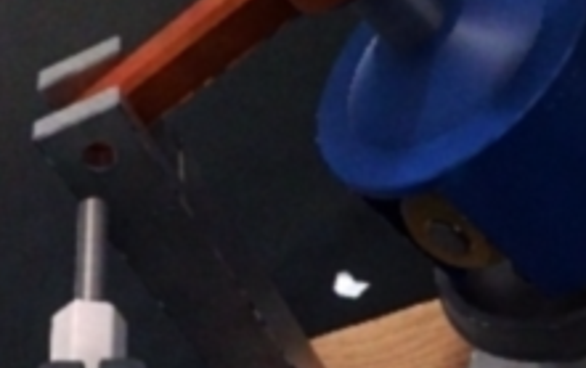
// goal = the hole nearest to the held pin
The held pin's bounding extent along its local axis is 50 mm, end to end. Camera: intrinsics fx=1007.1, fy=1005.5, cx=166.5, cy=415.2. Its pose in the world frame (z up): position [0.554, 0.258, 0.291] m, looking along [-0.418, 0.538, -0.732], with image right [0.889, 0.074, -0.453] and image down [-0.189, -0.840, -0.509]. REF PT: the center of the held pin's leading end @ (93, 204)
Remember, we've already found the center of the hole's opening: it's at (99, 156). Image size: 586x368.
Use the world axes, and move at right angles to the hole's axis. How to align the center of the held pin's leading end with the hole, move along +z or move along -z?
+z
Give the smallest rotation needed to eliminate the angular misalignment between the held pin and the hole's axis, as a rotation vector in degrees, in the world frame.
[-6, -1, 3]
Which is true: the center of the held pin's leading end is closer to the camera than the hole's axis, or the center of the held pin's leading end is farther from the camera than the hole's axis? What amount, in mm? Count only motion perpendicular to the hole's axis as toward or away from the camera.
farther, 5 mm
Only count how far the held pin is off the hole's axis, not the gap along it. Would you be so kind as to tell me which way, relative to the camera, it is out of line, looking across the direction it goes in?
Away from the camera
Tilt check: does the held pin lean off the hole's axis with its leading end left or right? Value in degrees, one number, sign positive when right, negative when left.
0
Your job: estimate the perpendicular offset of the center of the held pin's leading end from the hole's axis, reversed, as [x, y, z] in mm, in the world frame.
[3.4, 0.3, 4.1]
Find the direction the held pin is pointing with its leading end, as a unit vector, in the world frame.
[-0.04, 0.99, 0.10]
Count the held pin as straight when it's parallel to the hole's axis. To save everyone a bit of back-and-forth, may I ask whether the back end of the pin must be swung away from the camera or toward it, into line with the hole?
Toward
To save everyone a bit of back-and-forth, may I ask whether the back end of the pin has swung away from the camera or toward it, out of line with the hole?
Away
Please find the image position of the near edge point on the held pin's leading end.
(93, 194)
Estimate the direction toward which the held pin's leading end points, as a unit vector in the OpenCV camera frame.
[-0.01, -0.88, 0.48]
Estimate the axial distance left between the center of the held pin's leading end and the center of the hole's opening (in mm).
9 mm
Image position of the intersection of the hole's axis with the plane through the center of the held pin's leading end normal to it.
(98, 185)
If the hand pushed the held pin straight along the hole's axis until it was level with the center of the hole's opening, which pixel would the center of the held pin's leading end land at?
(94, 175)
